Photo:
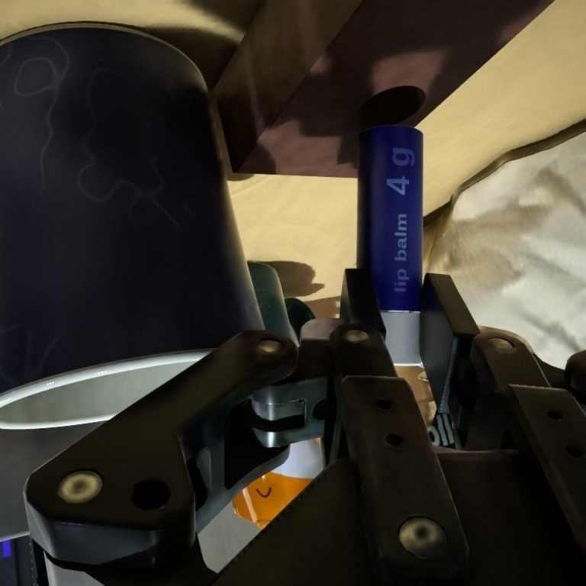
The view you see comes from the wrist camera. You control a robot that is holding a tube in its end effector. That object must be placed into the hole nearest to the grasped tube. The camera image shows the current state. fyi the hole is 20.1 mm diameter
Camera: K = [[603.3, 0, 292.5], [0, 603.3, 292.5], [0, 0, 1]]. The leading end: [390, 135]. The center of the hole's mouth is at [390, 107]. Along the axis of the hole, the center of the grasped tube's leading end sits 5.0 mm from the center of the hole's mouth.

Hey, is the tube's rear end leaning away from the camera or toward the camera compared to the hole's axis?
Away
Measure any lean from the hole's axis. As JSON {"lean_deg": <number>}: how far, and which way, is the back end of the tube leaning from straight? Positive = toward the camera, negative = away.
{"lean_deg": -7}
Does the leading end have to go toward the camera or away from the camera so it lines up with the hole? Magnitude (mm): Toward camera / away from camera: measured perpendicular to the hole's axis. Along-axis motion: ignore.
Toward, 6.0 mm
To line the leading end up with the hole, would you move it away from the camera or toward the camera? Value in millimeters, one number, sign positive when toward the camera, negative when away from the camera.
6.0
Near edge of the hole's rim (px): [385, 90]
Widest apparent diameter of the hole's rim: 72 px
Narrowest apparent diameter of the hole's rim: 35 px
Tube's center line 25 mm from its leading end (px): [389, 219]
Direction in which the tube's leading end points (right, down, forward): [0.02, -1.00, 0.07]
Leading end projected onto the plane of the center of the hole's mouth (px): [385, 120]
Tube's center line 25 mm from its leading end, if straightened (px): [414, 211]
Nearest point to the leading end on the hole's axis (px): [395, 122]
